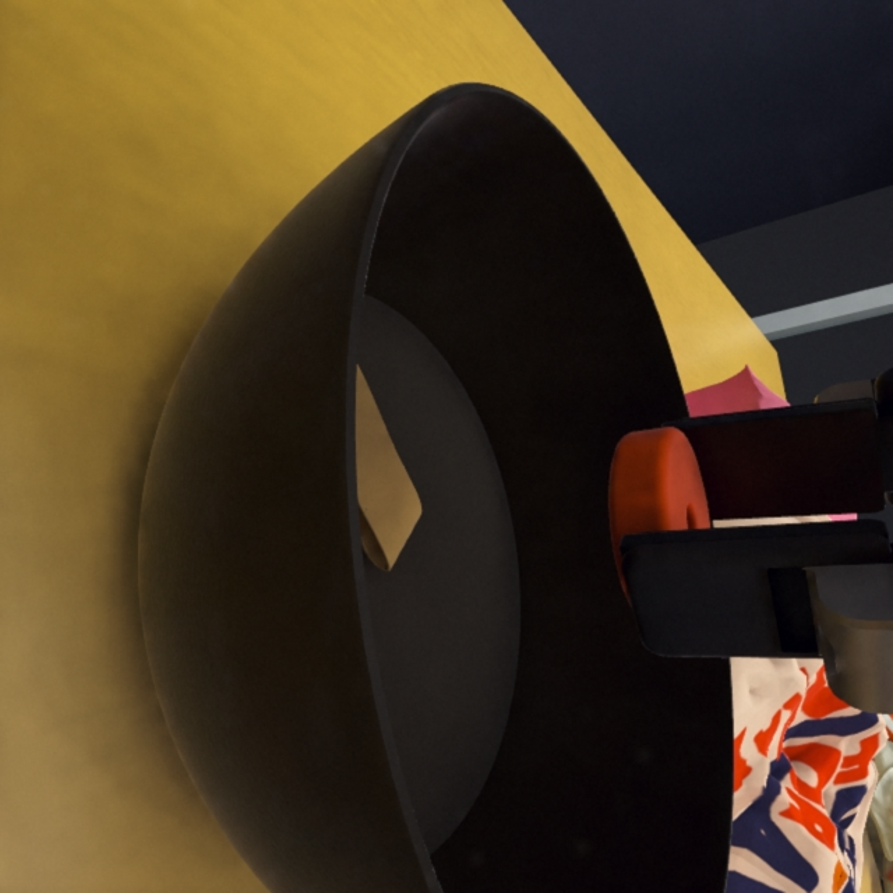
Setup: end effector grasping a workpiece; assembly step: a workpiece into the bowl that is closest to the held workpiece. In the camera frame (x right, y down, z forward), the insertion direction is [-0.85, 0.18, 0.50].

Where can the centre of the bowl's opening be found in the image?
[623, 530]
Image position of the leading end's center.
[637, 528]
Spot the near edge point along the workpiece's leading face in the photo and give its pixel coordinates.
[608, 531]
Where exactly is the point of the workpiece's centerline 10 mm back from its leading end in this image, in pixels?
[691, 523]
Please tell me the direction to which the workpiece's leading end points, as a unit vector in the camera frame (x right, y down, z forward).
[-0.86, 0.13, 0.49]
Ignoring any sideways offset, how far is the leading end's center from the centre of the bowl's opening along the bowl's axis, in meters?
0.0030 m
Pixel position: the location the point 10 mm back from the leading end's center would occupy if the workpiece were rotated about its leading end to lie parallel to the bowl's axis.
[690, 521]
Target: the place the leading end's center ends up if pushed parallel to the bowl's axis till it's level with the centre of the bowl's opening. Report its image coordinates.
[622, 529]
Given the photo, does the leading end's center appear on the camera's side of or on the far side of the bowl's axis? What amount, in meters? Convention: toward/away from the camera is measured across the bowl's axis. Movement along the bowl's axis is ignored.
camera's side, 0.0007 m
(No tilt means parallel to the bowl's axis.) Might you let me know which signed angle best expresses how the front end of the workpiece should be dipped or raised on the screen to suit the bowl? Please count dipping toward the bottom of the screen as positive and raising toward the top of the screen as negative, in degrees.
+3°
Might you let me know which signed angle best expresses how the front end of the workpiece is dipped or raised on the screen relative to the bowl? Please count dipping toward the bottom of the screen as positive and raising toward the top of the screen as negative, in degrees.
-3°
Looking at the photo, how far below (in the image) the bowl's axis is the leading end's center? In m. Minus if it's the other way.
-0.0001
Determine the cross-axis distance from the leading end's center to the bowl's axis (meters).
0.0007 m
